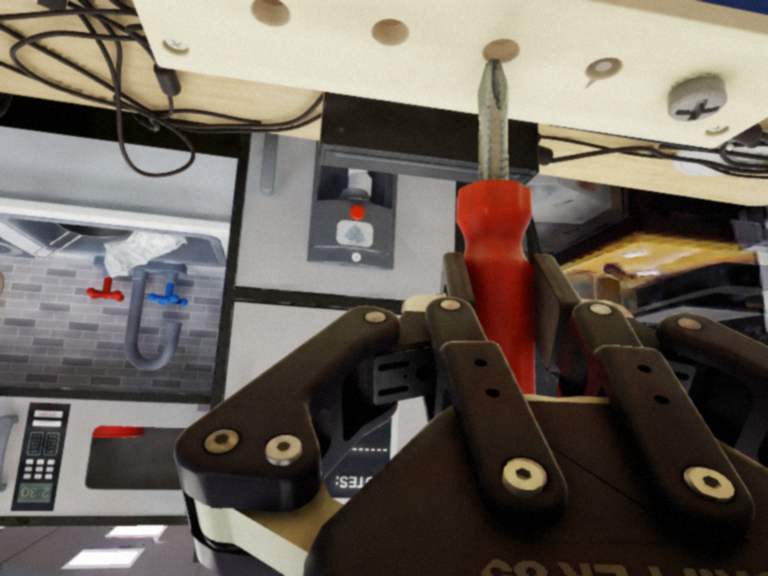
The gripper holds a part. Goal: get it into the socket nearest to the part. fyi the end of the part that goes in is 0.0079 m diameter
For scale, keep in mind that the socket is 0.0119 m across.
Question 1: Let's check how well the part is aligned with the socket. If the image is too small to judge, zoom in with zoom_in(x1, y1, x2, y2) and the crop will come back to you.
zoom_in(430, 10, 560, 140)
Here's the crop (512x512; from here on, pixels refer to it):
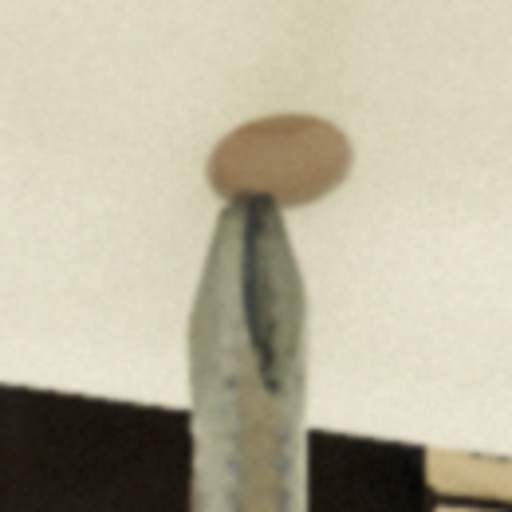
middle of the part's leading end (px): [249, 202]
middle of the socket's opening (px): [279, 164]
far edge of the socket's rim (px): [279, 207]
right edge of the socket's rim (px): [349, 157]
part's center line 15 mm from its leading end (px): [249, 346]
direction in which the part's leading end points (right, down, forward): [0.05, -0.97, 0.23]
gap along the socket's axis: 1 mm
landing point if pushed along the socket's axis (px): [249, 192]

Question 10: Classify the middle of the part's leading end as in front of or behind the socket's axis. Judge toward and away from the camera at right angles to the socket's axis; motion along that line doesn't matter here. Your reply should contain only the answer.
behind

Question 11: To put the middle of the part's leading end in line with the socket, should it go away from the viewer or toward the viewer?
toward

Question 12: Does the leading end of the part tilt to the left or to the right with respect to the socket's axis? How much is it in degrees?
0°

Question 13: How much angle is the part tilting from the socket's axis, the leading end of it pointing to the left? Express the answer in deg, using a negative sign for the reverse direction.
0
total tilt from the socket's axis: 1°
